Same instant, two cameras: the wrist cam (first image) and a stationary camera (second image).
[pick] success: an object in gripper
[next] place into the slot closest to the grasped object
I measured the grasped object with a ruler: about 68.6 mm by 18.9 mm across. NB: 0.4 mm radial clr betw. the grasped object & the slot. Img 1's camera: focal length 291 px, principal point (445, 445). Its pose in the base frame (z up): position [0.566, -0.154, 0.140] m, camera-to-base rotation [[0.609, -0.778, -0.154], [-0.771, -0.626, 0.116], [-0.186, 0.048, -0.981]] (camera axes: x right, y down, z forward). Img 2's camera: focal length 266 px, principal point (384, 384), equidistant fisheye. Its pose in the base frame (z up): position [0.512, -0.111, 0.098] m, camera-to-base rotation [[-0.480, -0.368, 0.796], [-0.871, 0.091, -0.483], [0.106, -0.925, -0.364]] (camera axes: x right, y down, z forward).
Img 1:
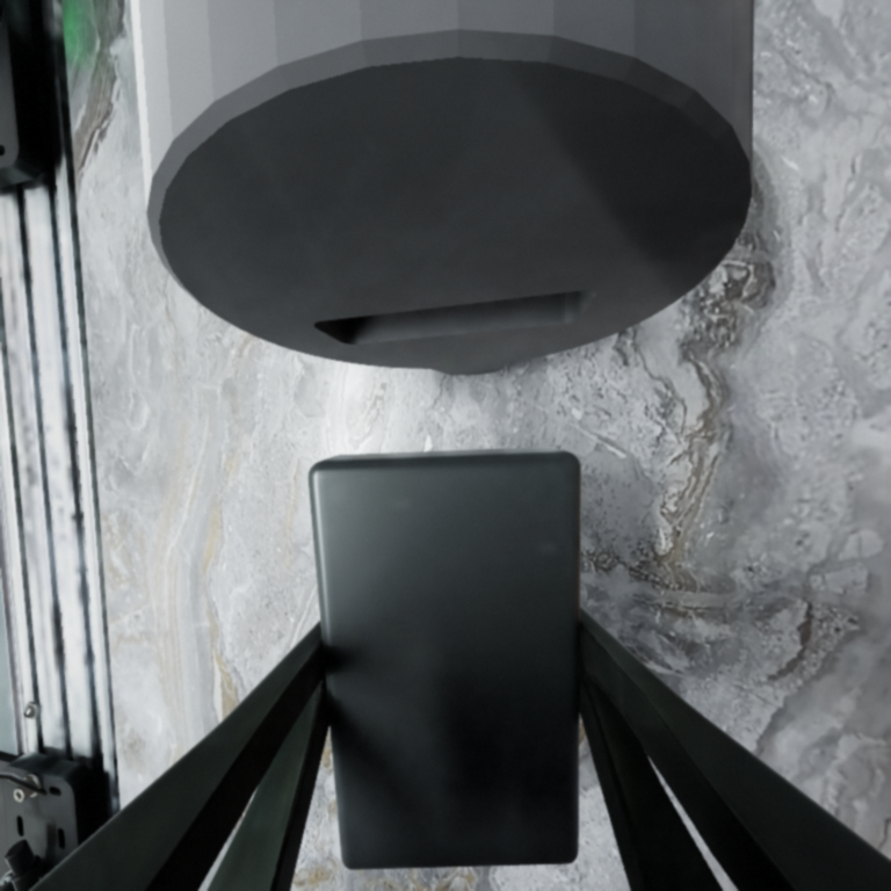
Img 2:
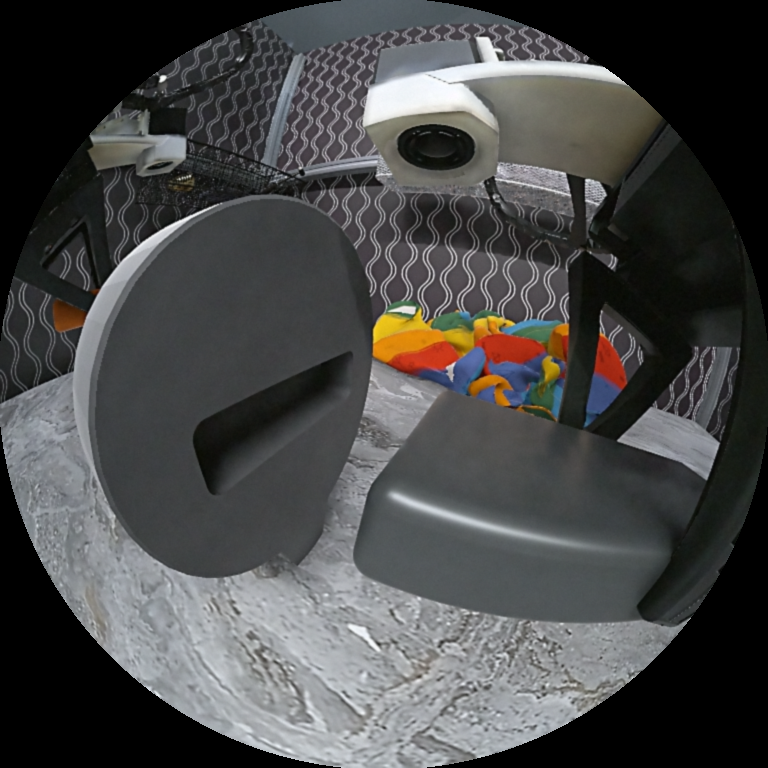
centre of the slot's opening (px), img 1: (447, 322)
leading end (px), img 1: (443, 453)
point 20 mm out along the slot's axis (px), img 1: (449, 398)
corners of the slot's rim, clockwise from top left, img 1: (306, 323), (600, 288), (576, 322), (346, 345)
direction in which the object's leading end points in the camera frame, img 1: [-0.04, -0.99, -0.10]
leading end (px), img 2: (412, 444)
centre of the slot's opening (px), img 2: (297, 406)
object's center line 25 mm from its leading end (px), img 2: (512, 475)
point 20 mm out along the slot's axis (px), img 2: (359, 426)
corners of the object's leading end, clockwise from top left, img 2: (440, 388), (427, 433), (343, 569), (364, 480)
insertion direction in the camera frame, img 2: [-0.93, -0.22, 0.29]
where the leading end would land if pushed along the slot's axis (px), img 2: (293, 407)
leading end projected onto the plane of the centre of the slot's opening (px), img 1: (439, 323)
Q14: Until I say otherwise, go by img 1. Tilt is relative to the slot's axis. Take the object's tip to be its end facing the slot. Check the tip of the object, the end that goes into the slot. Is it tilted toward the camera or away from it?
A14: Toward the camera
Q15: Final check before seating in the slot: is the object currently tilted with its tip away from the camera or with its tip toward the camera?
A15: It is tilted with its tip 3.2° toward the camera.
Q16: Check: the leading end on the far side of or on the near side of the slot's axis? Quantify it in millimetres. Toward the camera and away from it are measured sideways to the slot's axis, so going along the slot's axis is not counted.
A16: 0.1 mm to the near side
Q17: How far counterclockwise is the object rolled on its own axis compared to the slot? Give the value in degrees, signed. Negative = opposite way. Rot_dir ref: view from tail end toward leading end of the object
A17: -10.4
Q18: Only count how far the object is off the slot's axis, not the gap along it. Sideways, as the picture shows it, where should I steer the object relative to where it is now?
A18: Further right
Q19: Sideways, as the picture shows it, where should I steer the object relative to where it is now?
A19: Further right
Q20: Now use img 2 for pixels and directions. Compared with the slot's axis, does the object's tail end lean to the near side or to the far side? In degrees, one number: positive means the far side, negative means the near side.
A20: 1.5
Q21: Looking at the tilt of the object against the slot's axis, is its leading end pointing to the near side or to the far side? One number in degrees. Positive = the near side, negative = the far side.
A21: 1.5
